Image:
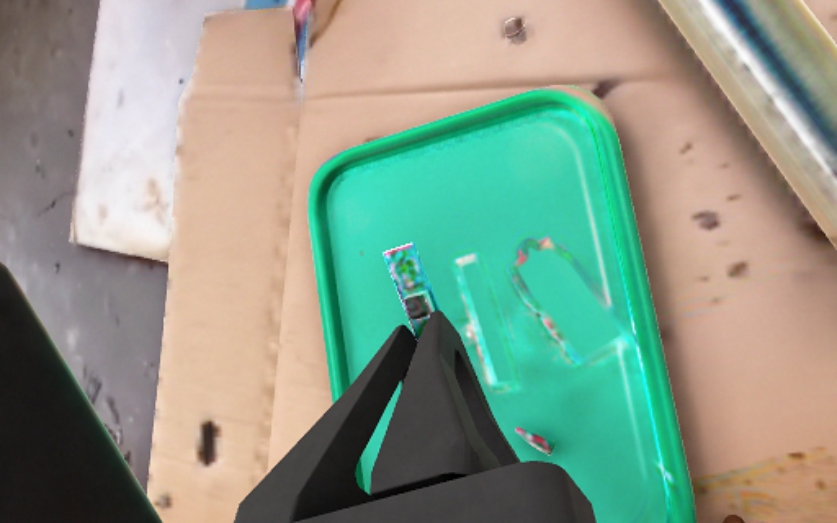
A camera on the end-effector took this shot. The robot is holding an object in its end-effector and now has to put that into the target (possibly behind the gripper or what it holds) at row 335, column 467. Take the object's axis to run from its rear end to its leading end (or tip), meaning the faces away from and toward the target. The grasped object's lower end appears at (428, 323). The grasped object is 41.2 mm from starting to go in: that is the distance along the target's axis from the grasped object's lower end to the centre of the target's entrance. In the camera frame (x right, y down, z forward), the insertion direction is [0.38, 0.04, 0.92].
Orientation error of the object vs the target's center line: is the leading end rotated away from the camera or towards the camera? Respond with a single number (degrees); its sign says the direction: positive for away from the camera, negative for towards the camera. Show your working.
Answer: Leading end at (428, 323)
10 mm back along its center line: (421, 333)
If it were straight, that would be at (417, 325)
The difference has a component of 0.7 px towards the camera
At about 2.82 px/mm, that's 0.7 / 2.82 = 0.2 mm
Its rear end leans asin(0.2 / 10) = 1° that way, so its leading end points away from the camera
So: +1
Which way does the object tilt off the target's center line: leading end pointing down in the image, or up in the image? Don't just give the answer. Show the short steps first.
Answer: Leading end at (428, 323)
10 mm back along its center line: (421, 333)
If it were straight, that would be at (417, 325)
The difference has a component of 8.6 px down in the image
At about 3.09 px/mm, that's 8.6 / 3.09 = 2.8 mm
Its rear end leans asin(2.8 / 10) = 16° that way, so its leading end points up in the image
So: up
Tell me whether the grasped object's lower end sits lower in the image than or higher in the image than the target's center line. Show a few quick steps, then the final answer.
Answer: Leading end at (428, 323), target at (467, 335)
Gap along the axis ≈ 41.2 mm
Pushed straight in, it lands at (463, 315)
Its miss has a component of 20.4 px up in the image
Scale that way ≈ 2.38 px/mm
Offset = 20.4 / 2.38 = 8.6 mm
So: higher
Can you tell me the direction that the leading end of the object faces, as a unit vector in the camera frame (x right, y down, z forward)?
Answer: [0.27, -0.22, 0.94]
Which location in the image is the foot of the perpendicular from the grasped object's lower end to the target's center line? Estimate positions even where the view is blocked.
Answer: (433, 348)
